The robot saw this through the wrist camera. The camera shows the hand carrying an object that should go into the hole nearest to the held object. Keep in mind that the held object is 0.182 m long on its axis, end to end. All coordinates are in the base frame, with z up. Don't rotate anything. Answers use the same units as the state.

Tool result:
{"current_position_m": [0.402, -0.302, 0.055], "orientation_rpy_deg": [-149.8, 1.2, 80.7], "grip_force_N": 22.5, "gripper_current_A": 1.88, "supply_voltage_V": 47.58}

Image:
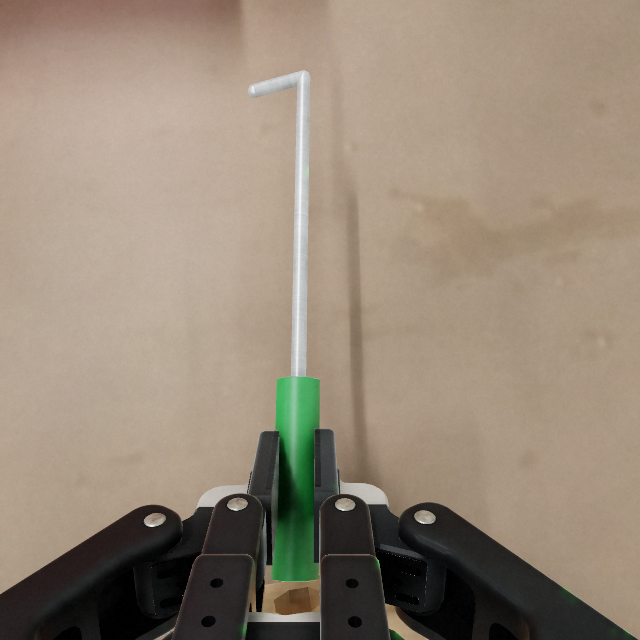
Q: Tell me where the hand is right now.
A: [0.402, -0.302, 0.055]

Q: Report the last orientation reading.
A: [-149.8, 1.2, 80.7]

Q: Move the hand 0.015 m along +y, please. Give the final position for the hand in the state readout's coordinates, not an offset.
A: [0.402, -0.287, 0.055]
